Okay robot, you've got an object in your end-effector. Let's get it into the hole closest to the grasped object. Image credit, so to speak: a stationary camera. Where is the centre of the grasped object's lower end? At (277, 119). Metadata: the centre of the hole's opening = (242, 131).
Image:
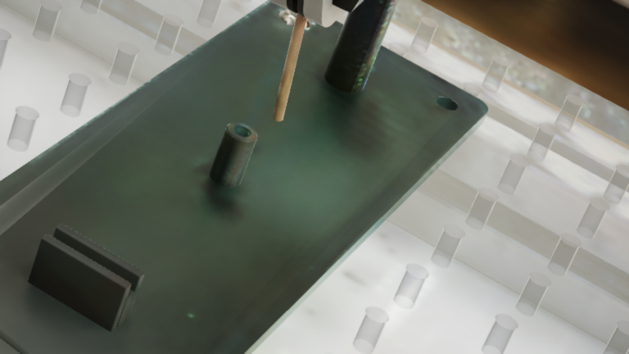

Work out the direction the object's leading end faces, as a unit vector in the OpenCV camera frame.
[-0.22, 0.86, 0.47]
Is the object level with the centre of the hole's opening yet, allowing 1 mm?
No
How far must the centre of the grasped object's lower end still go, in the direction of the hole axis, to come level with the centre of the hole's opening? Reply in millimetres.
10.5 mm
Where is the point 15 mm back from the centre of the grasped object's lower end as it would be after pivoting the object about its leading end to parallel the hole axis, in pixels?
(297, 66)
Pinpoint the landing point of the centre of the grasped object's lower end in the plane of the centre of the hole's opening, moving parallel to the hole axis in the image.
(263, 155)
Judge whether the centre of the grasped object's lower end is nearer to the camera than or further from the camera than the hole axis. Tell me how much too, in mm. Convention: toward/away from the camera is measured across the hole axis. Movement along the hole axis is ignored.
Nearer, 7.0 mm
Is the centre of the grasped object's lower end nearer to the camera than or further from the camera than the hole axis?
Nearer
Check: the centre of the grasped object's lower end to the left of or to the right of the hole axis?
Right
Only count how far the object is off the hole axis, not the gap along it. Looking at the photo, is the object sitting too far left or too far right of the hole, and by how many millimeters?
Too far right, 6.8 mm
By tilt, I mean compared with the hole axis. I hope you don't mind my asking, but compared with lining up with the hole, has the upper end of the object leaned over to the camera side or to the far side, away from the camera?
Far side
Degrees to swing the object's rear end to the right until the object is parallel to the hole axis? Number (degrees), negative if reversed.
+7
